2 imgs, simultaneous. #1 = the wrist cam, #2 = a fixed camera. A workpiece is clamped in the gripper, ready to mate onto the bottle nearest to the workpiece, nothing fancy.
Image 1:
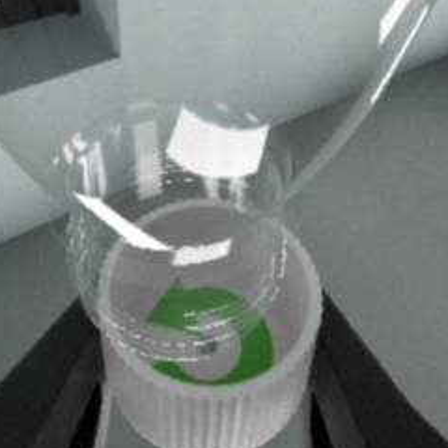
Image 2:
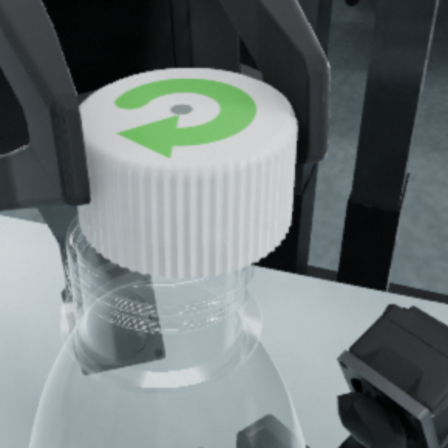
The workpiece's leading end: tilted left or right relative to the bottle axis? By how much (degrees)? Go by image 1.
1° right
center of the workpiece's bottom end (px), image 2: (183, 210)
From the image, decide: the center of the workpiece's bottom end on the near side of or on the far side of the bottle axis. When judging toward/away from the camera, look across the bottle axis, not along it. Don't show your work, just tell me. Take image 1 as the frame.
near side
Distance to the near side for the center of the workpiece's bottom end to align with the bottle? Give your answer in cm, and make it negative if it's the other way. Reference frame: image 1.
-0.1
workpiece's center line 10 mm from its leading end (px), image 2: (182, 153)
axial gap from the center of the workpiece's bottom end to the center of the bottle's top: 0.2 cm
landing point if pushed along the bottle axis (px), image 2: (183, 221)
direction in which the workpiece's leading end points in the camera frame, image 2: [0.08, 0.83, 0.55]
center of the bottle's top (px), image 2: (156, 230)
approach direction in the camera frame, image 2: [0.07, 0.84, 0.53]
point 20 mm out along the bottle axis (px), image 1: (179, 352)
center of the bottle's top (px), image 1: (177, 267)
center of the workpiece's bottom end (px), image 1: (209, 283)
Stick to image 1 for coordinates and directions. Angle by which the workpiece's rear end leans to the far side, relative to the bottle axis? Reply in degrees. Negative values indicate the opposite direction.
1
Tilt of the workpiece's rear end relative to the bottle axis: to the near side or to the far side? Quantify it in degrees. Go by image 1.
1° to the far side
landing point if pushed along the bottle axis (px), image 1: (209, 274)
